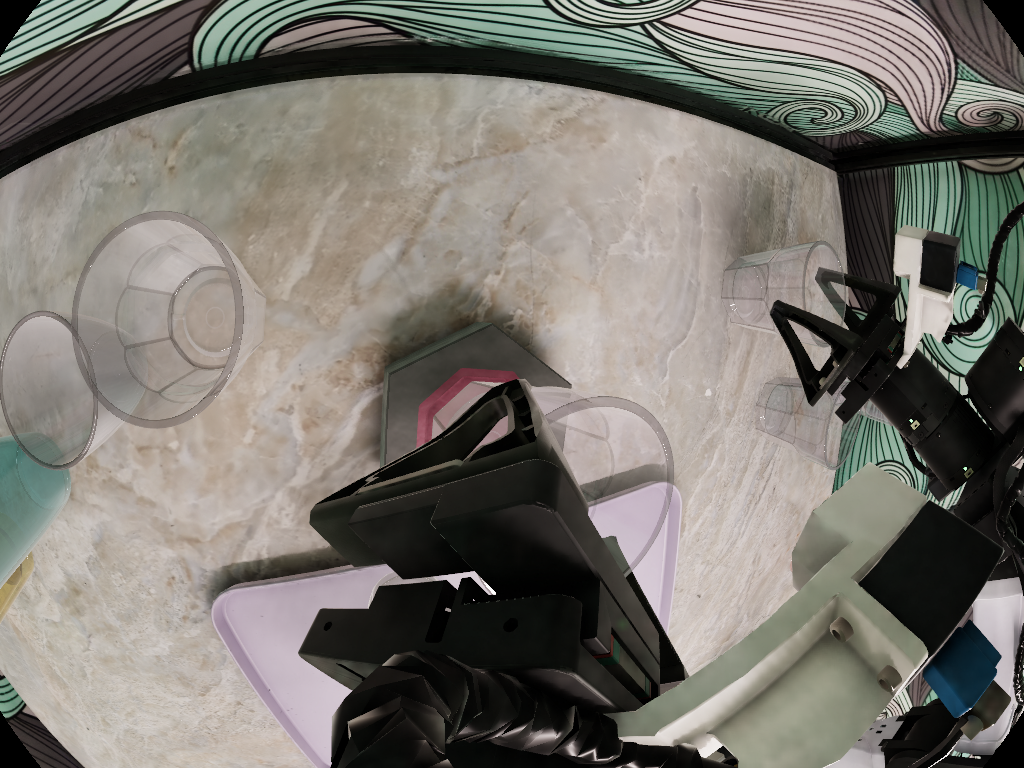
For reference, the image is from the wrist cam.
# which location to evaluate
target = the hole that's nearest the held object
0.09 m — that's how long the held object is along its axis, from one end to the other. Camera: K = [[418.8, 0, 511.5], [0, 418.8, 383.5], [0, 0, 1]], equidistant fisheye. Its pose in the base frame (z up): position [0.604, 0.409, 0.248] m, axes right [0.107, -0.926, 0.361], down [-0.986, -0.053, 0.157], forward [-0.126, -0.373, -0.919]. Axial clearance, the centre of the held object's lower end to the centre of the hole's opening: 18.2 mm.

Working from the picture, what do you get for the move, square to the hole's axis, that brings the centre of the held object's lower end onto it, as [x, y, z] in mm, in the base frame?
[-1.9, -2.3, 0.0]
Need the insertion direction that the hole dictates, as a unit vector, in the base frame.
[0.00, 0.00, -1.00]
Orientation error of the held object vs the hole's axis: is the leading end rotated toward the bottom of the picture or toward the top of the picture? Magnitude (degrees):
2 degrees up
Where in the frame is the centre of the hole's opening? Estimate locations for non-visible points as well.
[481, 434]
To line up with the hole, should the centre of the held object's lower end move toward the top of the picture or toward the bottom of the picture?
Down
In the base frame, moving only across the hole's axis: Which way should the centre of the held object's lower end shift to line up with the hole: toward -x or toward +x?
-x
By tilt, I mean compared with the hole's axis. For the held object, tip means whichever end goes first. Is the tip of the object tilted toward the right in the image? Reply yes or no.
no
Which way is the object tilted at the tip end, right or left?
Left
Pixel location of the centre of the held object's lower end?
[488, 440]
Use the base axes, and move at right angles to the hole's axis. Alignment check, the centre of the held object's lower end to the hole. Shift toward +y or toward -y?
-y
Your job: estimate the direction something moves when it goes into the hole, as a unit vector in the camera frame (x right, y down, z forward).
[-0.36, -0.16, 0.92]
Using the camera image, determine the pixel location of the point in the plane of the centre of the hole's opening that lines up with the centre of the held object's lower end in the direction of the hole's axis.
[478, 431]
